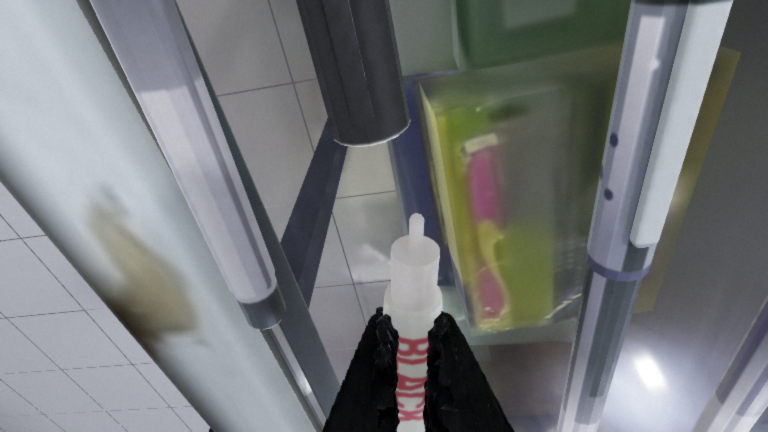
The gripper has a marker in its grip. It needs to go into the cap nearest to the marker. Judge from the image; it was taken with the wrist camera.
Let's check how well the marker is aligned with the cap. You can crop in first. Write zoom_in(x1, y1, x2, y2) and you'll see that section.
zoom_in(250, 70, 530, 350)
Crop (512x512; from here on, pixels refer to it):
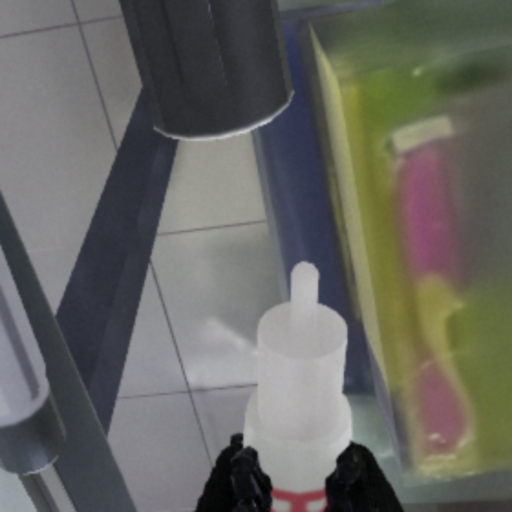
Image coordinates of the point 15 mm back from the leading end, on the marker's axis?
(299, 401)
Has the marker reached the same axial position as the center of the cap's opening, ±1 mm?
no
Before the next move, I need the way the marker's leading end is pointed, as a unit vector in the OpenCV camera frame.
[-0.01, -0.81, -0.58]
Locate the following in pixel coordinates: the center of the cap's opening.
(222, 108)
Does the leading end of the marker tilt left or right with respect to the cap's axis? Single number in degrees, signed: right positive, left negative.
10
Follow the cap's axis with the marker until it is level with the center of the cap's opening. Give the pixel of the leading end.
(278, 117)
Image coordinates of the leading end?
(305, 264)
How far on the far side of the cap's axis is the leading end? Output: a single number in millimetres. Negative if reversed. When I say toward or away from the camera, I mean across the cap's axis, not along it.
-3.4
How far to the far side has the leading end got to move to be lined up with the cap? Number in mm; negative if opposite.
3.4
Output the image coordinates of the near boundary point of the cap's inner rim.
(226, 135)
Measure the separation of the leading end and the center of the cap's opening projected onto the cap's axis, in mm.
12.5
